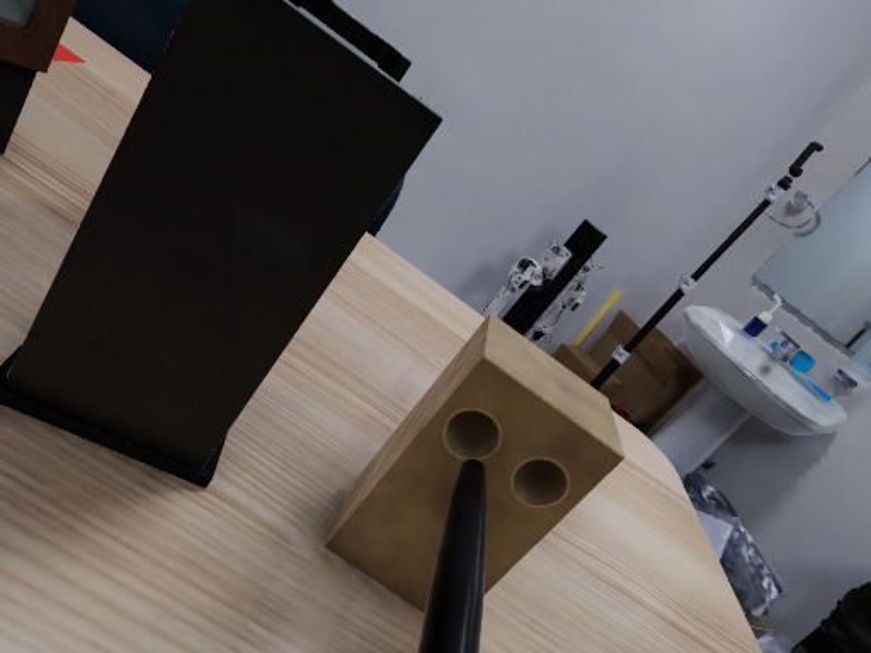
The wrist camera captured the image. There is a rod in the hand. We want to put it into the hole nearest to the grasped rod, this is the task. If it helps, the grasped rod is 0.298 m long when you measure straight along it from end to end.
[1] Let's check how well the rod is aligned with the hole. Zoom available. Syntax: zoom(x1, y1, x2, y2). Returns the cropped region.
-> zoom(400, 380, 580, 560)
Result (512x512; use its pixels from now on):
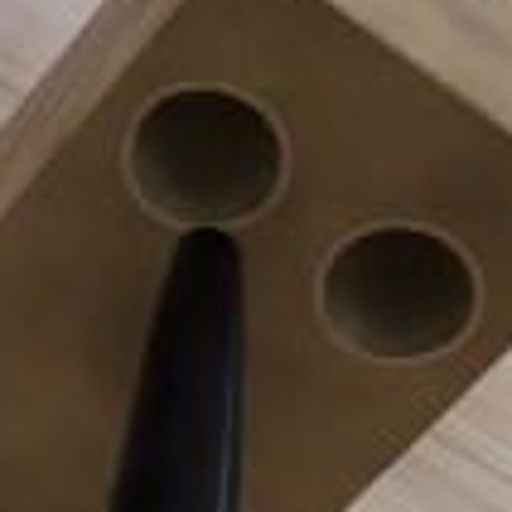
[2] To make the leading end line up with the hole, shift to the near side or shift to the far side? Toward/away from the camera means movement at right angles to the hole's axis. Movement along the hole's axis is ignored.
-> near side
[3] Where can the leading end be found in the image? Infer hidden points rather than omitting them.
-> (208, 249)
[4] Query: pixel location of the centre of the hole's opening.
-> (204, 158)
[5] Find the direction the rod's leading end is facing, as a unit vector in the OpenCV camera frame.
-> [0.13, -0.33, 0.94]
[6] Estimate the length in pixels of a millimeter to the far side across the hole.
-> 8.5
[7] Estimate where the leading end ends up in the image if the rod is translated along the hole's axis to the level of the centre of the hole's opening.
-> (212, 216)
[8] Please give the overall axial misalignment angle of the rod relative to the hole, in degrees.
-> 0 degrees
